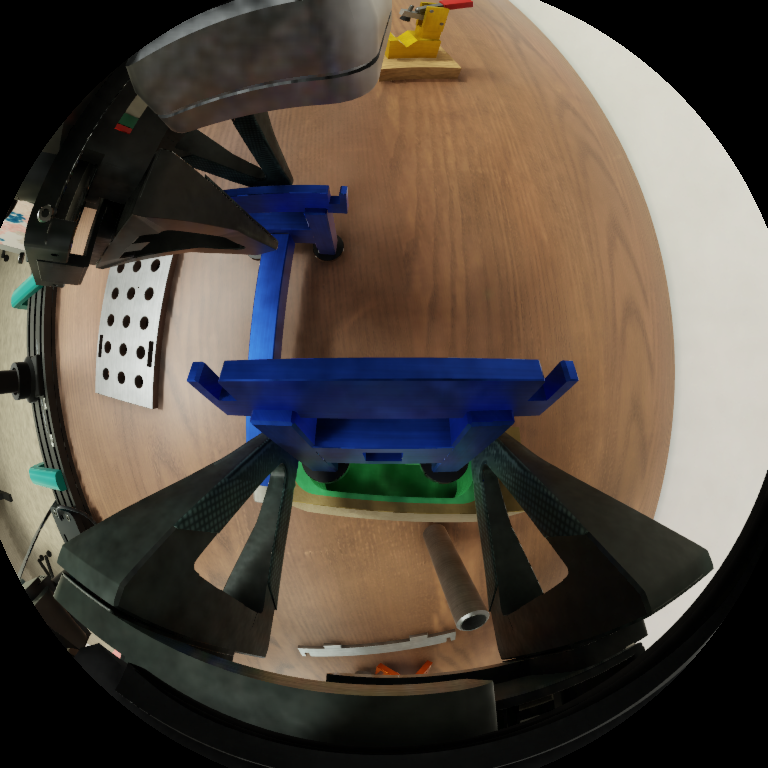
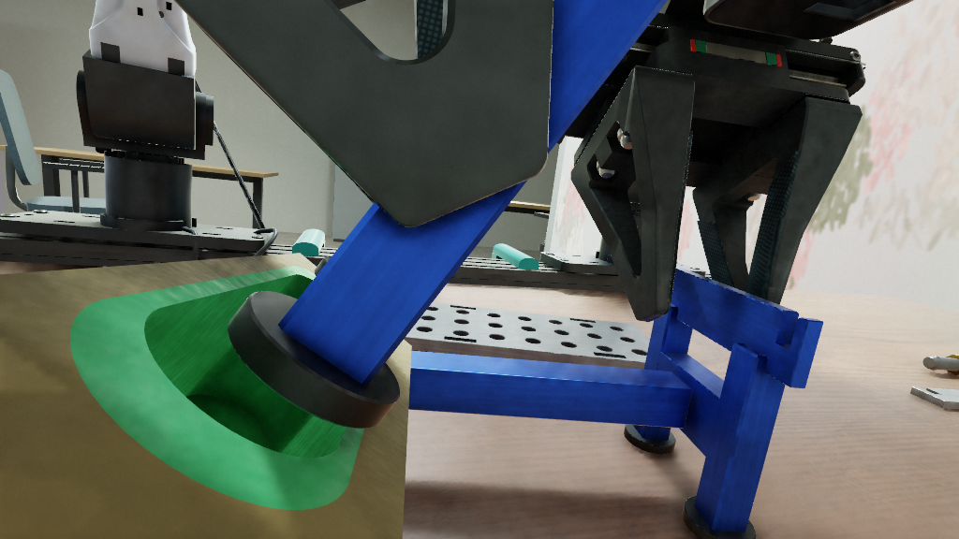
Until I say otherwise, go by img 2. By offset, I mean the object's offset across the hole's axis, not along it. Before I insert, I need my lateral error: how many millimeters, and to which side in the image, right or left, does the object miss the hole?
2.6 mm, right

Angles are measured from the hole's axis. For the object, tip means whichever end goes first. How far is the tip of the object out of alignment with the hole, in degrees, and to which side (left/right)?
4 degrees, right

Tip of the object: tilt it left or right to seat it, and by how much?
Left by 4°

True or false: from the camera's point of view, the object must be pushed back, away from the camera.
False

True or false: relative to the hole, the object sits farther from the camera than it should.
True
